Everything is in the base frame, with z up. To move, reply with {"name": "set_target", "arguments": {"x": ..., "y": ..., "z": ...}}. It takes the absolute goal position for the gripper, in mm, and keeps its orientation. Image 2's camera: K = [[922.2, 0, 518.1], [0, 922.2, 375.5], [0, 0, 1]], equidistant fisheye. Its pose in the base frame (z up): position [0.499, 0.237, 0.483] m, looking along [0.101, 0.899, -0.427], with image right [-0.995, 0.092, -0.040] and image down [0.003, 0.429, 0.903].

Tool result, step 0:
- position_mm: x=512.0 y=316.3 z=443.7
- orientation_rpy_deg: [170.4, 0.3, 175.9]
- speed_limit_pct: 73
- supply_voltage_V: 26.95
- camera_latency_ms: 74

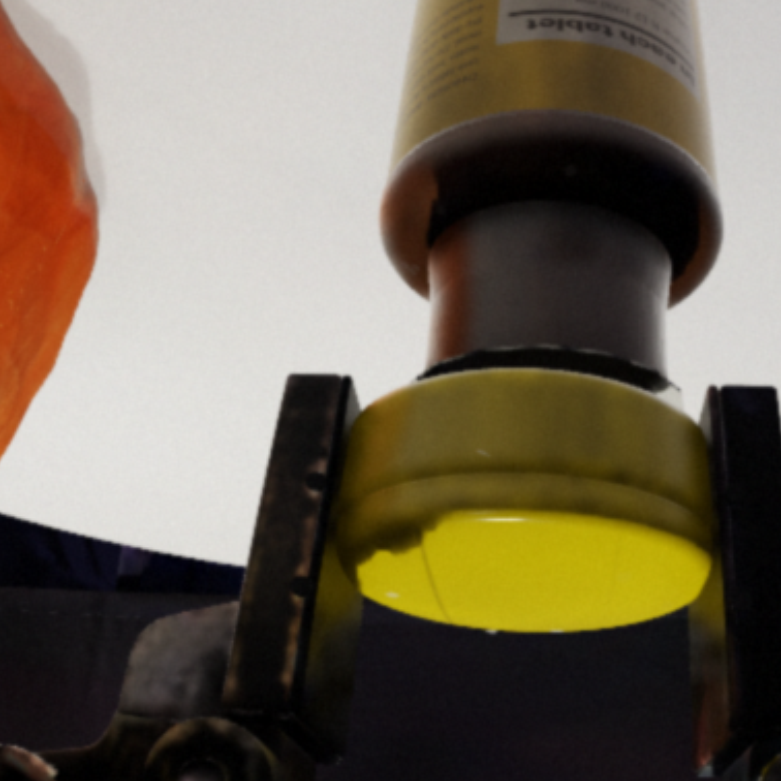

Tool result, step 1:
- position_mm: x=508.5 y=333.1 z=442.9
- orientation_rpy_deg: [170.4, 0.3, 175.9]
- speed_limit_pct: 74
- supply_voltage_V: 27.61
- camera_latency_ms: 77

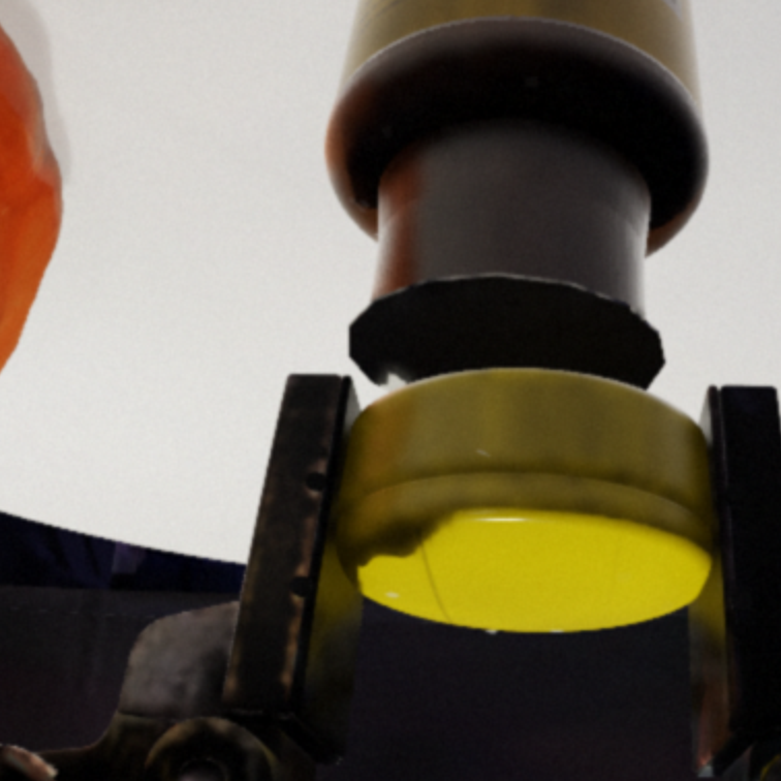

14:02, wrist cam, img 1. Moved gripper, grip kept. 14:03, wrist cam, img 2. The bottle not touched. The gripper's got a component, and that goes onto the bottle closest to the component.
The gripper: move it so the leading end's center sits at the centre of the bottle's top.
{"name": "set_target", "arguments": {"x": 511.5, "y": 332.5, "z": 430.9}}
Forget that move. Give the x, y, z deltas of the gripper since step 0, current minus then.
x=-3.5 y=16.8 z=-0.8
